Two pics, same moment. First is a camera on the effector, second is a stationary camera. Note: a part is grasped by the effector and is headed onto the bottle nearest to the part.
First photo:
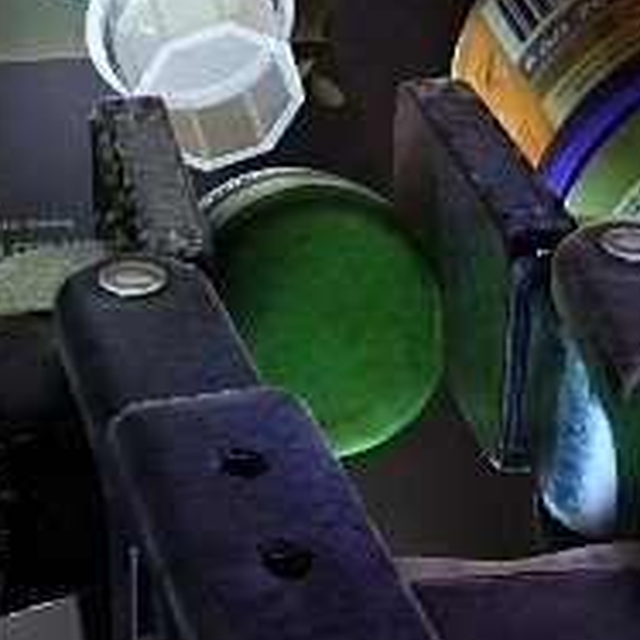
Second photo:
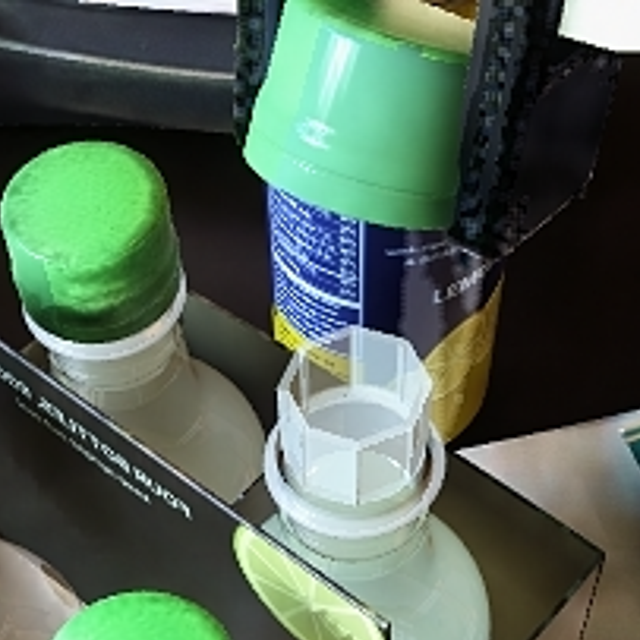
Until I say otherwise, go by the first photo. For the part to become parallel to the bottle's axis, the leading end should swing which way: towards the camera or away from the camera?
Towards
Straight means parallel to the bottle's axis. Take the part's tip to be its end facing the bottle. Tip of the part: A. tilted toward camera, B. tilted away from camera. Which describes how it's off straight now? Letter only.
B
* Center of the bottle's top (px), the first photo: (218, 98)
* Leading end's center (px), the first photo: (285, 297)
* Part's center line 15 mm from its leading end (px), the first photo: (314, 319)
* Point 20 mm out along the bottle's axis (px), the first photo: (254, 200)
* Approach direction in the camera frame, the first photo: [-0.13, -0.55, 0.83]
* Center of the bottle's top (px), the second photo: (354, 385)
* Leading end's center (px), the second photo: (355, 181)
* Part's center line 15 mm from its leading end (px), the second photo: (397, 42)
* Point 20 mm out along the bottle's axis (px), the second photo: (355, 285)
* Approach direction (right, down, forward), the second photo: [0.10, 0.46, 0.89]
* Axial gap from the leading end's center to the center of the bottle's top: 36.4 mm
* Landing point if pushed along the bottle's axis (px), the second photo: (354, 383)
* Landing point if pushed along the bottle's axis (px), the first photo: (215, 96)
